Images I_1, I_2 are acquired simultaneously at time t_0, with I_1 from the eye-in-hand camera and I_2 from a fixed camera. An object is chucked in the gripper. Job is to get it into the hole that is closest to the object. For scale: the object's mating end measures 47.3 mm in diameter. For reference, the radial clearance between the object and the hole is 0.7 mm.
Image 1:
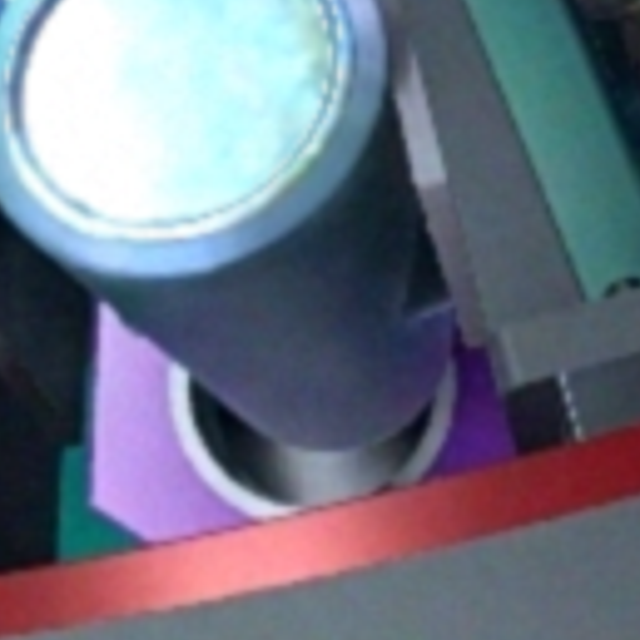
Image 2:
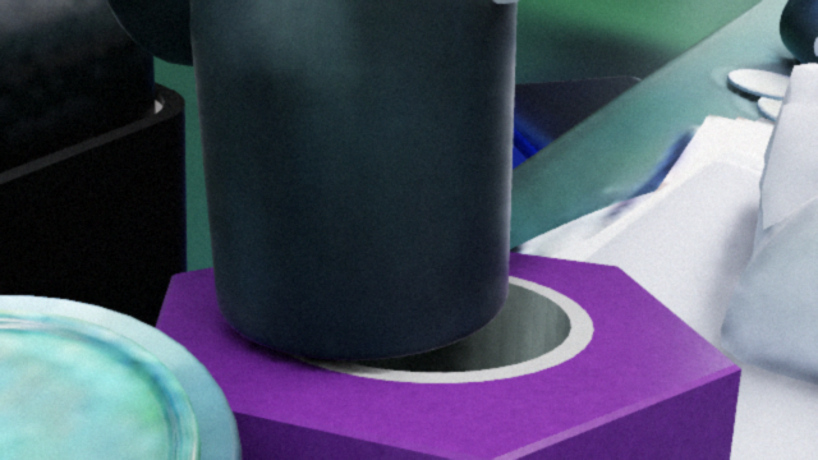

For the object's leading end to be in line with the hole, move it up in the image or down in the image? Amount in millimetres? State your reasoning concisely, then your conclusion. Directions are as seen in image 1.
Leading end at [331, 332], hole at [310, 384]
Gap along the axis ≈ 4.1 mm
Pushed straight in, it lands at [333, 335]
Its miss has a component of 48.3 px up in the image
Scale that way ≈ 5.06 px/mm
Offset = 48.3 / 5.06 = 9.5 mm
=> Down, 9.5 mm

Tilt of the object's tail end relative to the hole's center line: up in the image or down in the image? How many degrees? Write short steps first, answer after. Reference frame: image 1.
Leading end at [331, 332]
50 mm back along its center line: [279, 248]
If it were straight, that would be at [302, 282]
The difference has a component of 34.7 px up in the image
At about 6.42 px/mm, that's 34.7 / 6.42 = 5.4 mm
Its tail end leans asin(5.4 / 50) = 6° that way, so its leading end points down in the image
=> Up, 6°

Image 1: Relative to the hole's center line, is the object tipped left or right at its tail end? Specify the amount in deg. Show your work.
Leading end at [331, 332]
50 mm back along its center line: [279, 248]
If it were straight, that would be at [302, 282]
The difference has a component of 23.4 px left
At about 6.52 px/mm, that's 23.4 / 6.52 = 3.6 mm
Its tail end leans asin(3.6 / 50) = 4° that way, so its leading end points right
=> Left, 4°
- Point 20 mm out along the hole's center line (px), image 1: [298, 371]
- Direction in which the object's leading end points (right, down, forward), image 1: [0.13, 0.36, 0.92]
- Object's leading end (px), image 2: [363, 294]
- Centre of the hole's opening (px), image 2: [424, 314]
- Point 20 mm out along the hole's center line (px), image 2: [428, 198]
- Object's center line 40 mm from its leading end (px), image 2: [355, 52]
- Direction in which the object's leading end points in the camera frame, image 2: [0.01, 0.93, 0.38]
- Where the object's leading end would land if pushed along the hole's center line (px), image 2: [363, 317]

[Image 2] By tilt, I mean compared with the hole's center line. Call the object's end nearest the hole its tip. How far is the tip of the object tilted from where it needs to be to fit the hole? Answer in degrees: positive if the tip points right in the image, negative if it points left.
+2°

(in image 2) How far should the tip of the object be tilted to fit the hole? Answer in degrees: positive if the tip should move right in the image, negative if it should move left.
-2°
